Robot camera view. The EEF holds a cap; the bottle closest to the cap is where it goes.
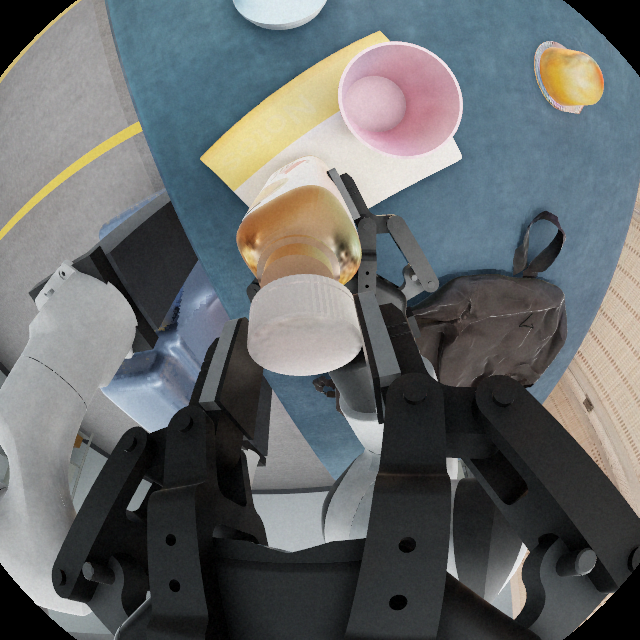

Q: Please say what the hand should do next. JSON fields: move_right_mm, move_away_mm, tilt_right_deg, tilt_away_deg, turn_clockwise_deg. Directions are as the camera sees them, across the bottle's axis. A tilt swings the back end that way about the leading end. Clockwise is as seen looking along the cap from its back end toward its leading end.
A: {"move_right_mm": -2.6, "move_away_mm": 2.3, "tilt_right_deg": -4, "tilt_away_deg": -11, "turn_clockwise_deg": 0}
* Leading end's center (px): (303, 312)
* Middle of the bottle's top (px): (297, 288)
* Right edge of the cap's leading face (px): (354, 311)
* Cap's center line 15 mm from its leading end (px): (305, 346)
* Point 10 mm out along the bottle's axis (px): (296, 302)
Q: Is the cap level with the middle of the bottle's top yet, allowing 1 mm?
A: No
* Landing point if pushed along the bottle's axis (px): (303, 283)
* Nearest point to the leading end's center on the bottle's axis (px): (295, 316)
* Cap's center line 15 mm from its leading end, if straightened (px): (302, 341)
